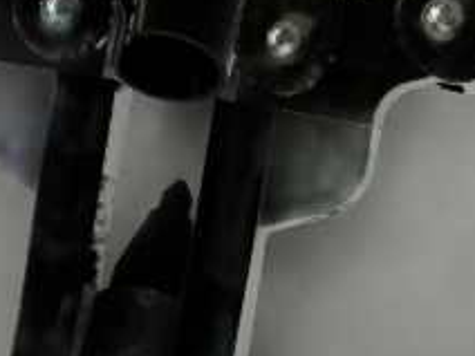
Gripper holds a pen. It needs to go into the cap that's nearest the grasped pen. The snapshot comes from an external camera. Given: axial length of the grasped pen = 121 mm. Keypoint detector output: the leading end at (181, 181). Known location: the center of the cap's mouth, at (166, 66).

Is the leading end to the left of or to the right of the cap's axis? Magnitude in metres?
0.005 m right
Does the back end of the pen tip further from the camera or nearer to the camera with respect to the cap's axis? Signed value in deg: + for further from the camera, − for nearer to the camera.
-8
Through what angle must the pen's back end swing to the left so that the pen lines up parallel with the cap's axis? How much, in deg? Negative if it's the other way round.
-1
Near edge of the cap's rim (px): (173, 36)
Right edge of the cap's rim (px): (219, 79)
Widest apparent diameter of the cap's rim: 108 px
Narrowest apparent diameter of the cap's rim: 59 px
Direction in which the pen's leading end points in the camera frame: [0.19, -0.74, 0.64]
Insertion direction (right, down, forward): [0.19, -0.82, 0.53]
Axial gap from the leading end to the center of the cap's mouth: 0.017 m
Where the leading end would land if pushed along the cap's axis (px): (207, 73)
